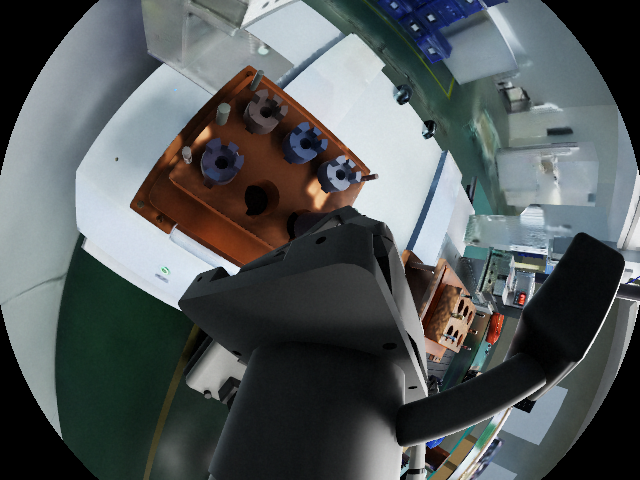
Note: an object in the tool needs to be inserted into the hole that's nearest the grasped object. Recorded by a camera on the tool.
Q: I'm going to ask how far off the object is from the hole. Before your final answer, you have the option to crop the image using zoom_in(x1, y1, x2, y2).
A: zoom_in(250, 160, 350, 260)
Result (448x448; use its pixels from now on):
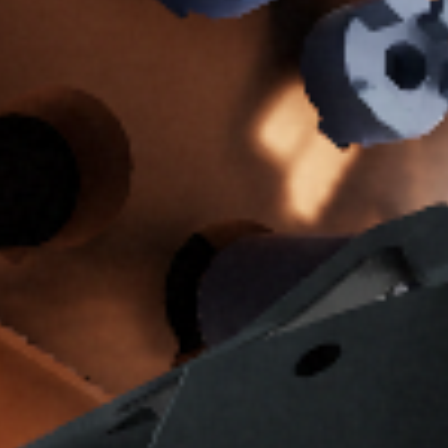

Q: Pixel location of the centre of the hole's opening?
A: [232, 306]

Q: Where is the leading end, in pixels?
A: [260, 309]

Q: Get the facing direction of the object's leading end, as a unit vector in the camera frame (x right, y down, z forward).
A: [-0.59, -0.11, 0.80]

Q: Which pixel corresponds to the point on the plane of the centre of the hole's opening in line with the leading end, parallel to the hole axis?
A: [245, 307]

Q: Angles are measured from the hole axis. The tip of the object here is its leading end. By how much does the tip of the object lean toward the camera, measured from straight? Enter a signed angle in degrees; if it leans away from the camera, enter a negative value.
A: 7.2°

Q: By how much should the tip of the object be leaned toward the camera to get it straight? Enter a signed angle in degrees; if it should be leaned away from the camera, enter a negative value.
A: -7.2°

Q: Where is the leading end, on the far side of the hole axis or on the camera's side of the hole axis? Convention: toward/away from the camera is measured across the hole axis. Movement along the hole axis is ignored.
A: far side

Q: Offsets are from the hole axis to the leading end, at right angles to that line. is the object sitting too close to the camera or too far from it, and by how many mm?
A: too far from the camera, 2.8 mm
